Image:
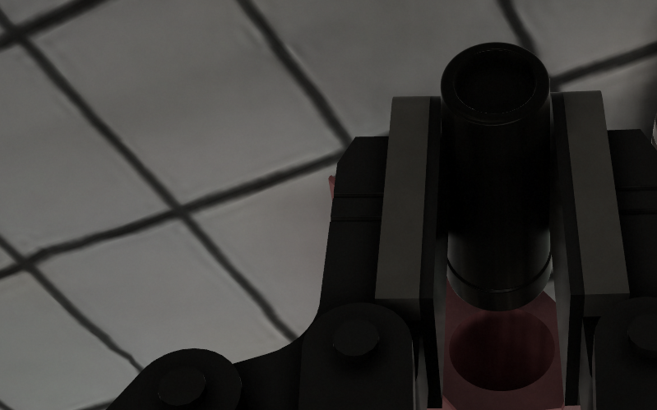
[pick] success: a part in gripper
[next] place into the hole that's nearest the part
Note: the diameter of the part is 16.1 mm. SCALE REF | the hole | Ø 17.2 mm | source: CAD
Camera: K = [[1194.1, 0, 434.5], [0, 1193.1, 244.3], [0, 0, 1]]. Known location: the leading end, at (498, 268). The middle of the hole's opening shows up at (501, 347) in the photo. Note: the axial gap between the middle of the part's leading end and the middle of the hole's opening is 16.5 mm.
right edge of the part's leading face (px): (550, 266)
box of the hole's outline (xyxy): [449, 307, 554, 390]
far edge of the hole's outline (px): (500, 307)
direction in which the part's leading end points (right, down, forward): [0.05, 0.55, 0.83]
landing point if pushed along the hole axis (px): (500, 334)

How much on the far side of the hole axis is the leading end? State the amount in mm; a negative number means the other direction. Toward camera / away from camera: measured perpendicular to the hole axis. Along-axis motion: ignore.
2.7

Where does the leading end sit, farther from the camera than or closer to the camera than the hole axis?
farther

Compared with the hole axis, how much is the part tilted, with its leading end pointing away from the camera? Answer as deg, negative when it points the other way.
10

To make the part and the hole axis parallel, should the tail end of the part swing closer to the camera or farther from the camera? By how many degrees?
10° farther
